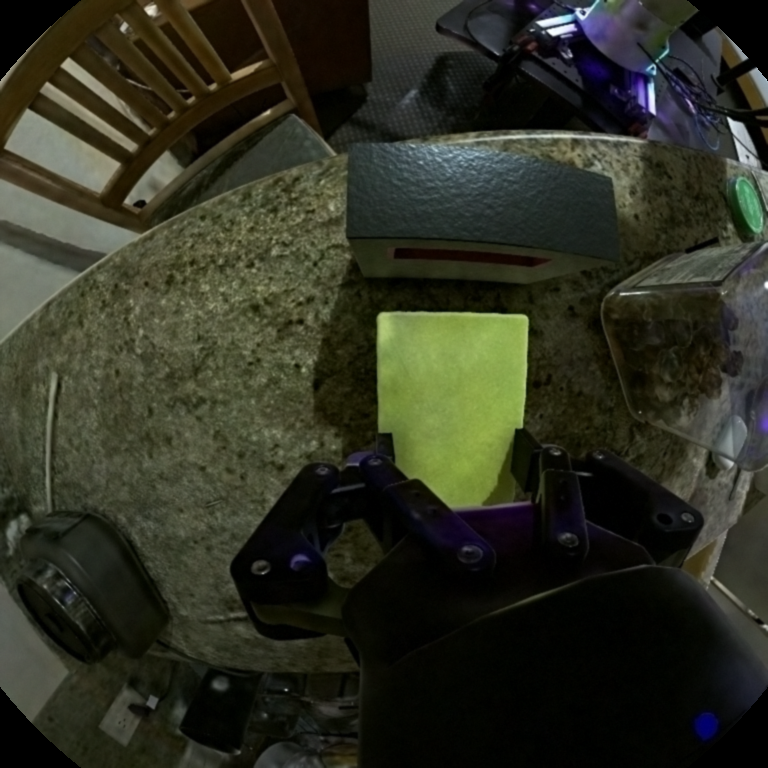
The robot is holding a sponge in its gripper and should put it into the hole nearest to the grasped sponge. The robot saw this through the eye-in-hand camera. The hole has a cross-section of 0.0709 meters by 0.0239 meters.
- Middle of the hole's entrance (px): (472, 256)

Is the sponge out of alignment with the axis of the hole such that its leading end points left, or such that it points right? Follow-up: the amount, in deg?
Left, 1°
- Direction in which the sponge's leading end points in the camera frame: [-0.01, -0.98, -0.18]
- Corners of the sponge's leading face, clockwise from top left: (377, 311), (529, 314), (511, 314), (378, 312)
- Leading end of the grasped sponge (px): (451, 312)
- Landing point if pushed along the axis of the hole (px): (451, 257)
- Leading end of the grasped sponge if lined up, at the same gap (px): (472, 312)
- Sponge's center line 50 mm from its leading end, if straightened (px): (448, 418)
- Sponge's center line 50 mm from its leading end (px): (450, 418)
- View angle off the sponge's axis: 88°

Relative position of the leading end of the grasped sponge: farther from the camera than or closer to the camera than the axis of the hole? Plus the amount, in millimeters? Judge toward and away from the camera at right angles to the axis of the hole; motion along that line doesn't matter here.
Hard to tell from this view: somewhere between 2.0 mm closer and 8.0 mm farther. I'd look again from closer, or from another side.
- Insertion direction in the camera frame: [0.00, -0.98, -0.18]

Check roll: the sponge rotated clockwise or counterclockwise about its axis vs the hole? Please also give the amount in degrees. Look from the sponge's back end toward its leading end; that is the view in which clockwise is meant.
0°

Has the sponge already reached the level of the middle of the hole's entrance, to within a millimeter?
No

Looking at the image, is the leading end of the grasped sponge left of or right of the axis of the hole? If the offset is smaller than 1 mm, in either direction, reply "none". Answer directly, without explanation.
Left
